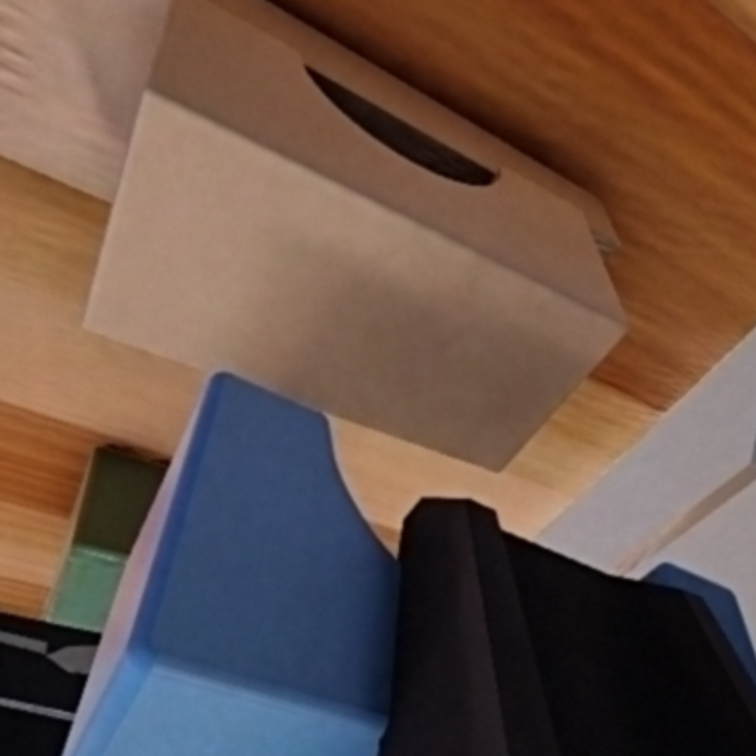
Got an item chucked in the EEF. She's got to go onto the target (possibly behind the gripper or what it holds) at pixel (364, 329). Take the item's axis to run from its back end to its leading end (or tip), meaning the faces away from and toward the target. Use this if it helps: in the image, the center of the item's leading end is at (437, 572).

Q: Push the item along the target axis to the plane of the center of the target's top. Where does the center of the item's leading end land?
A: (413, 393)
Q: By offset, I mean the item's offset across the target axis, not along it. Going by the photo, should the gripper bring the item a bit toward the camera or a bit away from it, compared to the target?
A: A bit toward the camera, 10.8 mm.
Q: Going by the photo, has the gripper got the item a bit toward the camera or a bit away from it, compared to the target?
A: A bit away from the camera, 10.8 mm.
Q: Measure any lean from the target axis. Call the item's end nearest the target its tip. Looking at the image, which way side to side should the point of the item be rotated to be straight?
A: Left
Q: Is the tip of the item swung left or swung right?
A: It's swung right.
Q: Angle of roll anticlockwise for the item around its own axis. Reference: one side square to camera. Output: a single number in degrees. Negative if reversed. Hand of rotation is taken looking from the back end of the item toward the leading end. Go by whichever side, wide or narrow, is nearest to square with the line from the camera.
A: -32.0
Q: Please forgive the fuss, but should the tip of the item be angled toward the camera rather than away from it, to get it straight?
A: Yes
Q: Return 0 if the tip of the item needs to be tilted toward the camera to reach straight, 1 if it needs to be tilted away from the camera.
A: 0
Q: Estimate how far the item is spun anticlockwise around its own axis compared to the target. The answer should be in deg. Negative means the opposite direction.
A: -0.3
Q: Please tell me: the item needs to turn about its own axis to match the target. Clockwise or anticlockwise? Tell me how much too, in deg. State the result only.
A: 0.3° anticlockwise
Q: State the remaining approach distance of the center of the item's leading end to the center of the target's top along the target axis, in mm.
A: 29.8 mm
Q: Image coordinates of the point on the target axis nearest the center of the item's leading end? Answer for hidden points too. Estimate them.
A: (379, 513)
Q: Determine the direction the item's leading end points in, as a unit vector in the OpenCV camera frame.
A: [0.02, -0.76, 0.65]
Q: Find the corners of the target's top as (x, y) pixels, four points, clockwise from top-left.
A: (138, 81), (636, 328), (500, 479), (76, 331)
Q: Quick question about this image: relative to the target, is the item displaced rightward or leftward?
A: It's displaced rightward.
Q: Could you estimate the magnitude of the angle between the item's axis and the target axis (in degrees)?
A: 6.1
